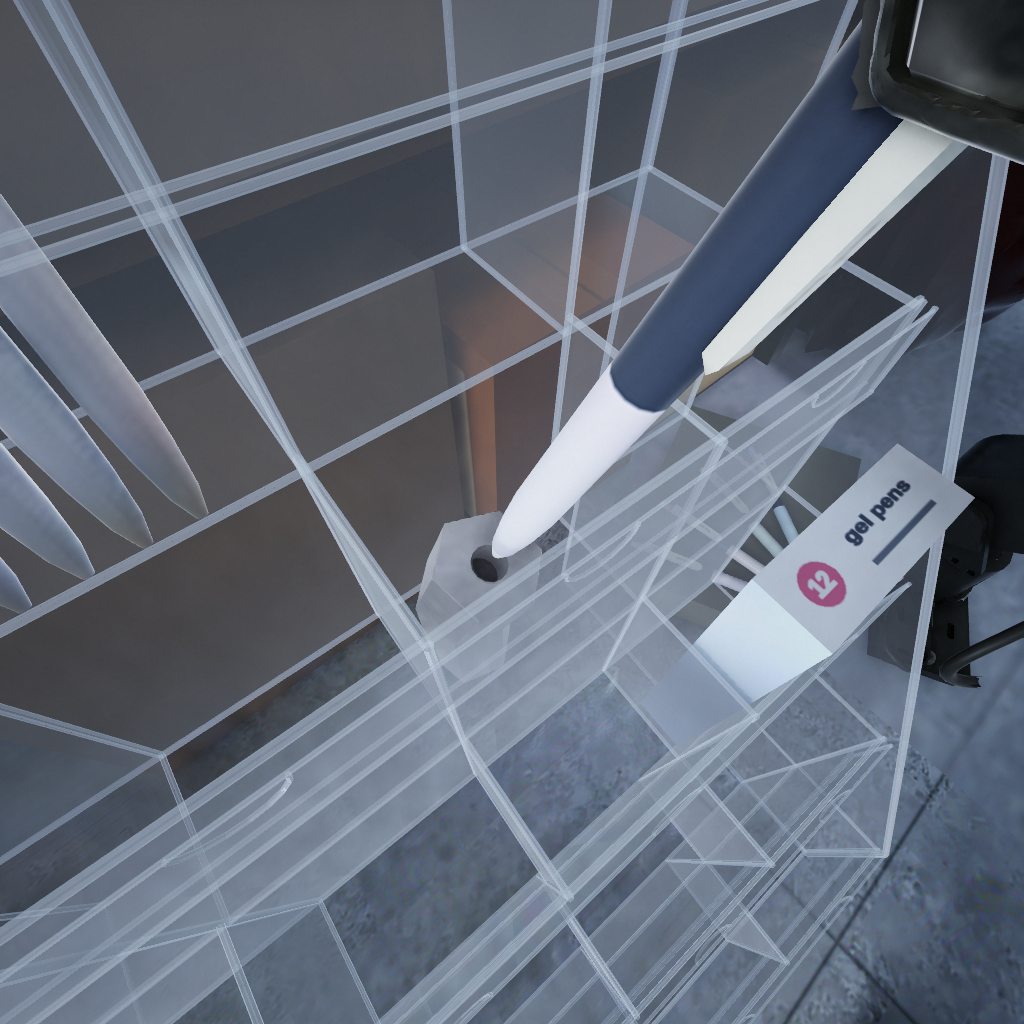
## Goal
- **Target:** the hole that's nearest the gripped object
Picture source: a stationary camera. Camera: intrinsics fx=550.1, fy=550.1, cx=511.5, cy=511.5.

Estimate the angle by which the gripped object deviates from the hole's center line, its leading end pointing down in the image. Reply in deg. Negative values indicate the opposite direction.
1
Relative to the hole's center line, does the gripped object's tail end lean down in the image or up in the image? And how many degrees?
1 degree up
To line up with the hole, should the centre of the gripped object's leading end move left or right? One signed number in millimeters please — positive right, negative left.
-2
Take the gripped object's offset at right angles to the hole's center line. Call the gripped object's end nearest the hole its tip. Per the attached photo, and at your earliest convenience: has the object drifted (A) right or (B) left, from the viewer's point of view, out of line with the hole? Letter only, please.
A
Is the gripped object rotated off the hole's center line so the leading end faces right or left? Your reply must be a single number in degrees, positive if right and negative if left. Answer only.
-1
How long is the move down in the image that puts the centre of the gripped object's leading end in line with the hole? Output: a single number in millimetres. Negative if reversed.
2
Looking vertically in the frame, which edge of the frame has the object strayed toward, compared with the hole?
The top edge
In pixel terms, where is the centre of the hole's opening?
[489, 563]
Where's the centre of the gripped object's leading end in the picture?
[496, 553]
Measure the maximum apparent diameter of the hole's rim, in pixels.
39
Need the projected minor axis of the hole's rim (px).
36
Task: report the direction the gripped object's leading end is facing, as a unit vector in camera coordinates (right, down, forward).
[-0.31, 0.40, 0.86]
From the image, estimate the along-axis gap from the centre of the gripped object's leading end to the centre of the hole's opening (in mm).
1
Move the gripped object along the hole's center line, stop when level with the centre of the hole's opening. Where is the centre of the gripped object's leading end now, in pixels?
[495, 555]
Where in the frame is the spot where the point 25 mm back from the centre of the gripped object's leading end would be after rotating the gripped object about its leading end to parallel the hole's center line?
[527, 515]
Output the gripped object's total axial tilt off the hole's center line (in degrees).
1
